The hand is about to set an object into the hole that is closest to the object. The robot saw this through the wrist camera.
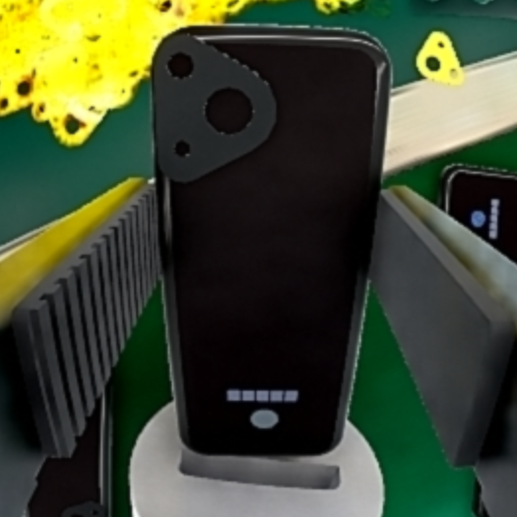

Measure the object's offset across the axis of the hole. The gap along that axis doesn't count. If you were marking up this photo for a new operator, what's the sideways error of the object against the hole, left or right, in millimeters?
Left, 1 mm
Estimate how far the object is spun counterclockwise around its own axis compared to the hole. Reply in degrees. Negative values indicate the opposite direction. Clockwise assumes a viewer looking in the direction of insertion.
+2
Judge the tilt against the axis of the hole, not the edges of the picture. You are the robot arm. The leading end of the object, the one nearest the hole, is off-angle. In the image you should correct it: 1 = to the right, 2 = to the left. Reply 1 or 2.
2
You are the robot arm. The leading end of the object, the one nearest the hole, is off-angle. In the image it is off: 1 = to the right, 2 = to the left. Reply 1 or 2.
1
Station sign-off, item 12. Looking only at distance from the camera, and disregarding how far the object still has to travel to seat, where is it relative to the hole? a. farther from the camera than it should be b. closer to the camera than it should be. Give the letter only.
a
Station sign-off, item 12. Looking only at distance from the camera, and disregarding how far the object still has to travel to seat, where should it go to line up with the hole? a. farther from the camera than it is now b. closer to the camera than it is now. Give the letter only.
b
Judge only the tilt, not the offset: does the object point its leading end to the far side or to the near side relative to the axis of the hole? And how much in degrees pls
Near side, 3°
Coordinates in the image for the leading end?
(260, 450)
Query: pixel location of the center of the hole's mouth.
(260, 471)
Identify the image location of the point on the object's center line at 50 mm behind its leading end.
(264, 311)
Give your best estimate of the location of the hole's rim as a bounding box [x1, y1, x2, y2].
[175, 448, 341, 491]
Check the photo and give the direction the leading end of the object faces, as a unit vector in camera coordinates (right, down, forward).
[-0.03, 0.89, 0.45]
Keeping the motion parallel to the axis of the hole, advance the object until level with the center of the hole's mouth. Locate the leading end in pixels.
(258, 459)
